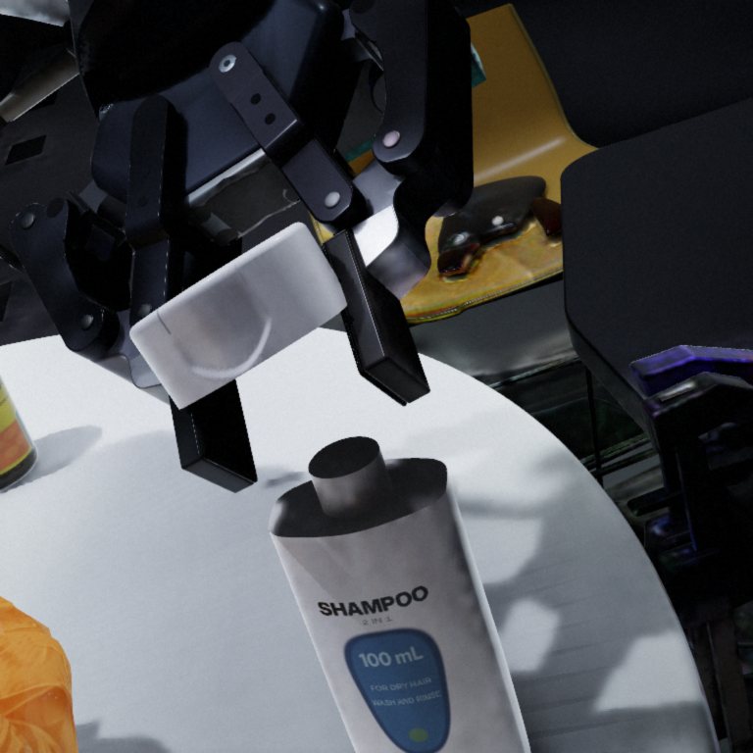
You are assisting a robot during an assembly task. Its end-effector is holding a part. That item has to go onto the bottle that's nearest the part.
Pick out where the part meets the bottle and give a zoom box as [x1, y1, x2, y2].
[130, 250, 490, 610]
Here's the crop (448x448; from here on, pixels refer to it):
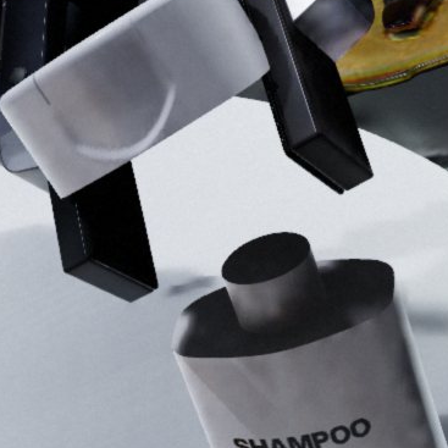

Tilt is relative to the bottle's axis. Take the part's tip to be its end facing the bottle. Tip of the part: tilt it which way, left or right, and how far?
13° to the left

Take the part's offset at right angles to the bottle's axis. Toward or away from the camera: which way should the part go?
Away from the camera

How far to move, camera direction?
2 mm away from the camera.

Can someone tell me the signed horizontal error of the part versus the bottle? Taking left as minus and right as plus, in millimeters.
-9 mm

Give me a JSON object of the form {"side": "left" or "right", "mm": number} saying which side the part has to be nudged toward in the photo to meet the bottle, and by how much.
{"side": "right", "mm": 9}

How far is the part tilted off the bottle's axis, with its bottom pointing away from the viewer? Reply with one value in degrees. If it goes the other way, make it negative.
-17
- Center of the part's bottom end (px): [167, 130]
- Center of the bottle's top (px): [265, 257]
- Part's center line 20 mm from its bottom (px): [106, 36]
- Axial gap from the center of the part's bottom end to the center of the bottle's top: 33 mm
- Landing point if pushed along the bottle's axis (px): [222, 279]
